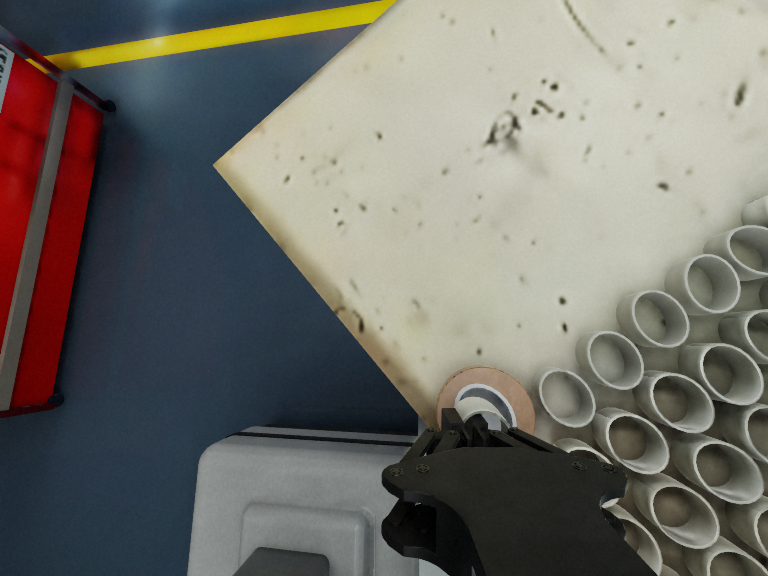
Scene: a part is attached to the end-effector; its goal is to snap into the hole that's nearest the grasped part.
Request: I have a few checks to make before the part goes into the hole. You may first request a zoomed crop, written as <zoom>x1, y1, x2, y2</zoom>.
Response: <zoom>410, 360, 530, 480</zoom>
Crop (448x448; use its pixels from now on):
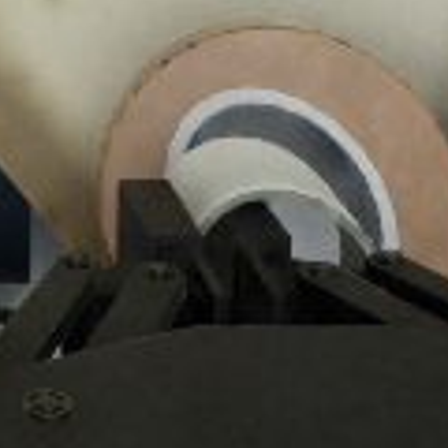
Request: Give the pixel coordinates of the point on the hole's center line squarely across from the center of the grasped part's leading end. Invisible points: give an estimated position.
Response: (284, 216)
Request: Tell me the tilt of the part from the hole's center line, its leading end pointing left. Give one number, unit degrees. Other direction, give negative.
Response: 9.3
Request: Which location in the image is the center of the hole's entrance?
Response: (280, 209)
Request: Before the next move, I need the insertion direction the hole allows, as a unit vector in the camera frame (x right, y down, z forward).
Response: [0.15, 0.16, 0.98]
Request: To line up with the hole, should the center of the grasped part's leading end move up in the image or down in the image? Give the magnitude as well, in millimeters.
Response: 3 mm up
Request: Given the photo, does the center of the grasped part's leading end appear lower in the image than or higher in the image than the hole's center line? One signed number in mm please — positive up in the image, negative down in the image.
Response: -3
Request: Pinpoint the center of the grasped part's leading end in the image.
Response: (253, 234)
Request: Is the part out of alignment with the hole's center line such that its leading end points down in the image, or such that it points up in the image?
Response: Up
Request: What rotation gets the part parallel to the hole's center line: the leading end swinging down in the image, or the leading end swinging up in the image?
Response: Down
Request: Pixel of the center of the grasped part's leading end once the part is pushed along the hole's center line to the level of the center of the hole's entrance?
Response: (249, 226)
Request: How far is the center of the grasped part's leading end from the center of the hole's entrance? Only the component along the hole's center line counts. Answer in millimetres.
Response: Unclear from nearly end-on: roughly 0 to 21 mm. A look from the side would help.
